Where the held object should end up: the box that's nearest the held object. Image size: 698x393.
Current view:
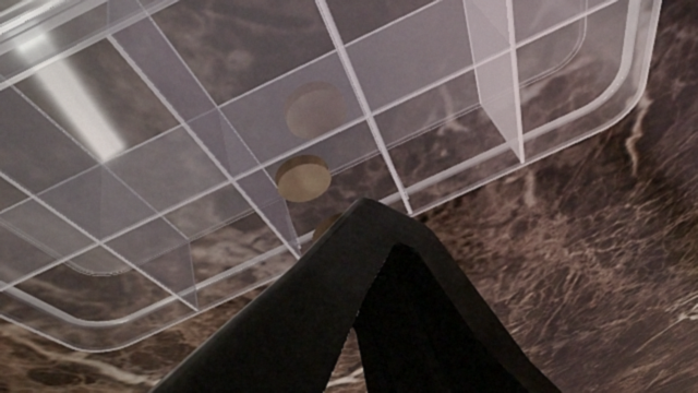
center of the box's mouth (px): (332, 199)
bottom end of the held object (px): (340, 228)
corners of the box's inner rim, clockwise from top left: (235, 181), (368, 118), (409, 214), (304, 262)
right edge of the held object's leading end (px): (370, 217)
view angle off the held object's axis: 50 deg
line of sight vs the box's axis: 51 deg
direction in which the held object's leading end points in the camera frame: [-0.26, -0.69, 0.68]
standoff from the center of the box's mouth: 3 mm
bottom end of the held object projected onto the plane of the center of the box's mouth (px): (337, 218)
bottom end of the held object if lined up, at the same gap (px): (336, 209)

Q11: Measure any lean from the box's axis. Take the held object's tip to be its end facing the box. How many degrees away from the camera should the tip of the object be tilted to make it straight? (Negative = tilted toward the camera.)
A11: -4°

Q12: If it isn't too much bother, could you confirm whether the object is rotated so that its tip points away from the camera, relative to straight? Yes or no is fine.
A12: Yes

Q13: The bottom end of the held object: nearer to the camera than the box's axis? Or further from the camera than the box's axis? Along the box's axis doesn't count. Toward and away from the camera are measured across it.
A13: further

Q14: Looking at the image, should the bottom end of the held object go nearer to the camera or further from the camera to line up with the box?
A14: nearer
